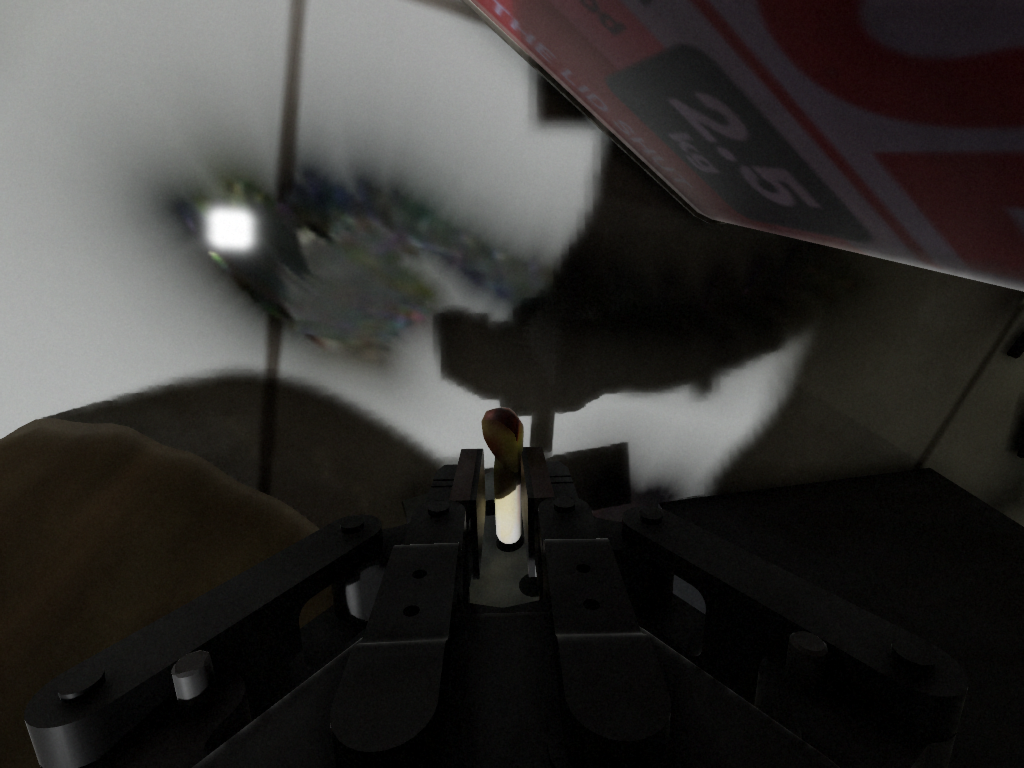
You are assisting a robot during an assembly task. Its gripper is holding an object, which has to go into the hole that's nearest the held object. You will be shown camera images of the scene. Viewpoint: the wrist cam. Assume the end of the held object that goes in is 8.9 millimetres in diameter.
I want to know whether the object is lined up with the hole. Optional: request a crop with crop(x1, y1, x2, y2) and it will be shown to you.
crop(440, 430, 570, 560)
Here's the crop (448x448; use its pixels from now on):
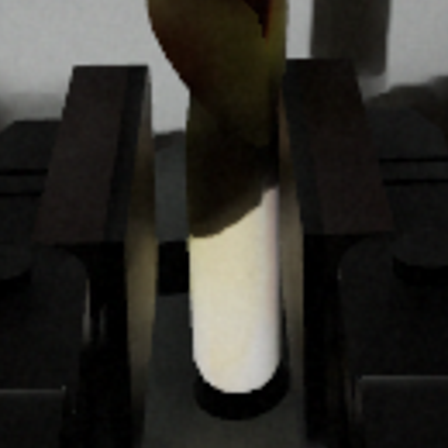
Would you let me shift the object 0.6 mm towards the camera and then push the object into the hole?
Not yet. Tilt the object's tail end 4.9 deg left and 11.5 deg away from the camera, pivoting on its leading end. Then make that move, and slide it straight in.
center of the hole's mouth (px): (241, 385)
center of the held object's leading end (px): (238, 363)
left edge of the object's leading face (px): (195, 368)
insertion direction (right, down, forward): [0.13, 0.90, 0.41]
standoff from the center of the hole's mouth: 2.4 mm
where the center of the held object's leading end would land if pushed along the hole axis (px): (241, 381)
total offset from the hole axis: 0.6 mm
